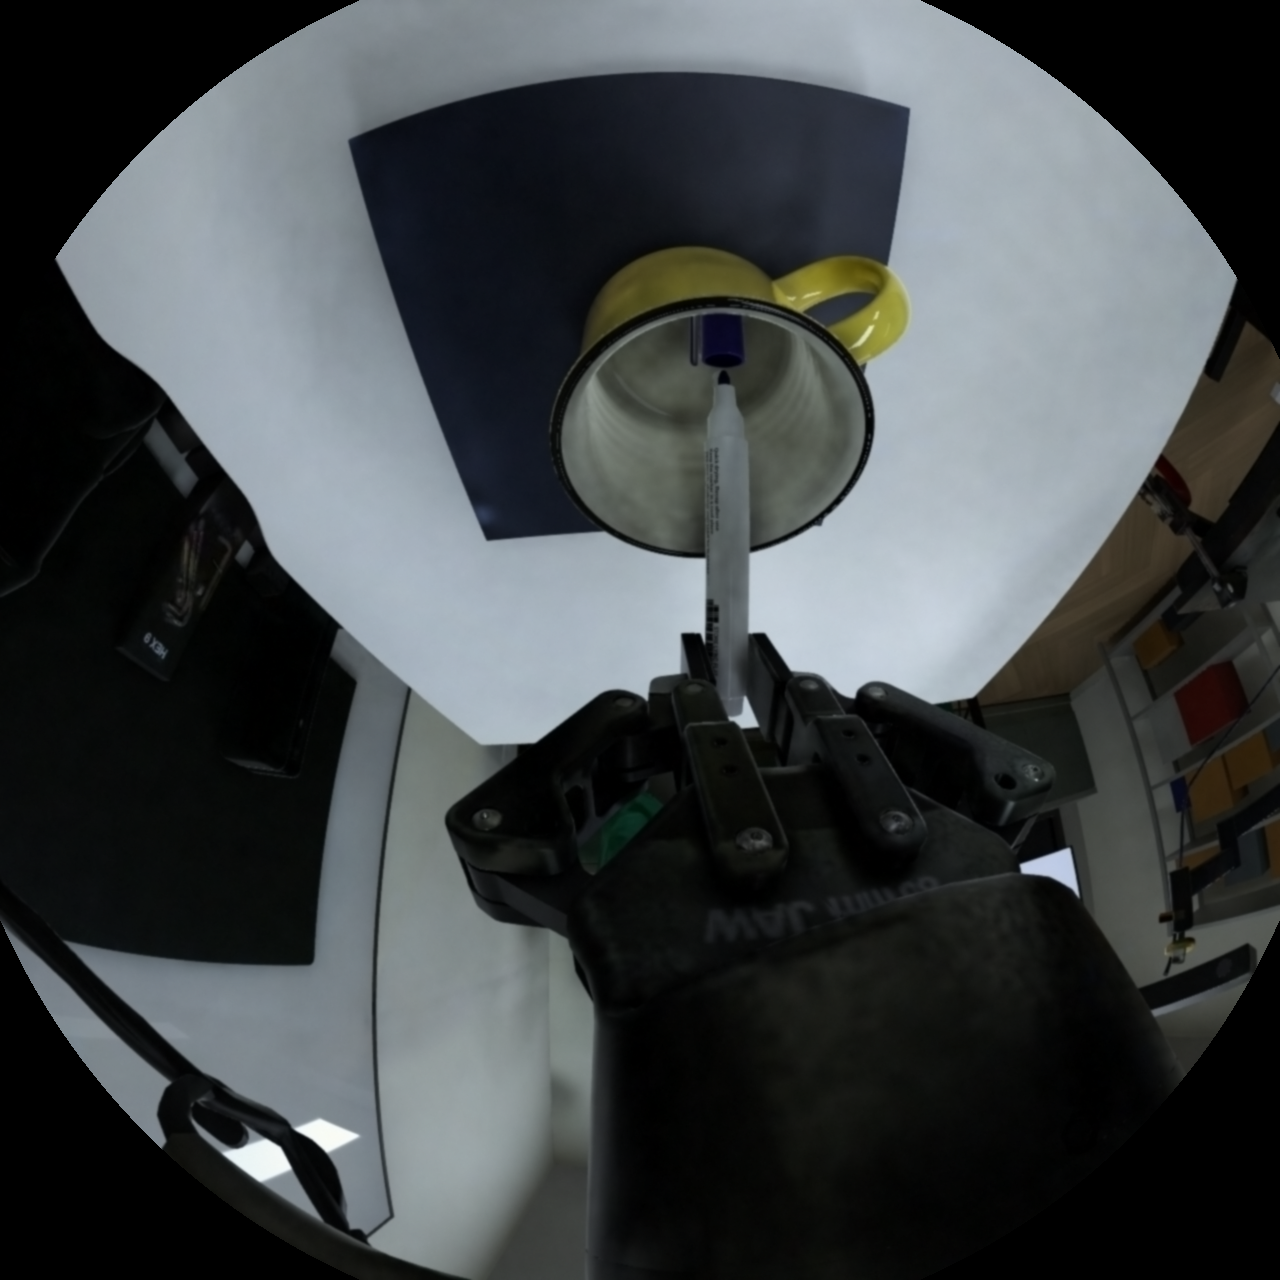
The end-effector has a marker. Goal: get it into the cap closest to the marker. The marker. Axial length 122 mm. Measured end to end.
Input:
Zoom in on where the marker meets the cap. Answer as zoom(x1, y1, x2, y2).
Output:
zoom(690, 330, 790, 430)
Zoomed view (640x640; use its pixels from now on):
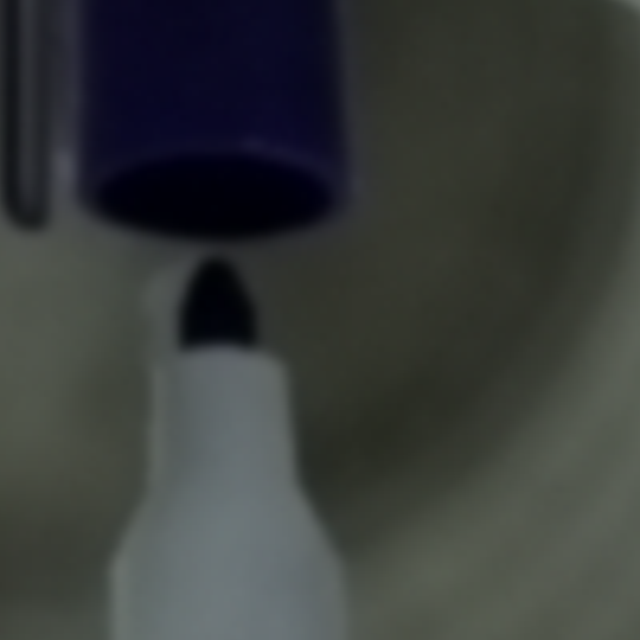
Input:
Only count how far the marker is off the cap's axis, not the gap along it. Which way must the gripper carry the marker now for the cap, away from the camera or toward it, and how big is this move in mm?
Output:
Toward the camera, 1.9 mm.
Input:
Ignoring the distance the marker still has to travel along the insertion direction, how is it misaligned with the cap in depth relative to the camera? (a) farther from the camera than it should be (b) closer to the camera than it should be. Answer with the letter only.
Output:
a
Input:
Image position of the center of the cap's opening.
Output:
(214, 197)
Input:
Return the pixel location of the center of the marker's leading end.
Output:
(214, 257)
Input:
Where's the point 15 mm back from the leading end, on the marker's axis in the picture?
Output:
(224, 494)
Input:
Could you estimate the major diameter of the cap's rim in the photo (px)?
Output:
238
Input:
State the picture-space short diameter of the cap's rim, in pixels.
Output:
86
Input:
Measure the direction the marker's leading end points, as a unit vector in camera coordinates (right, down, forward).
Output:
[0.01, -1.00, -0.10]
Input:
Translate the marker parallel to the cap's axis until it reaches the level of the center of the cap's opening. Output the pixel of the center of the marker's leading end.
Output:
(212, 209)
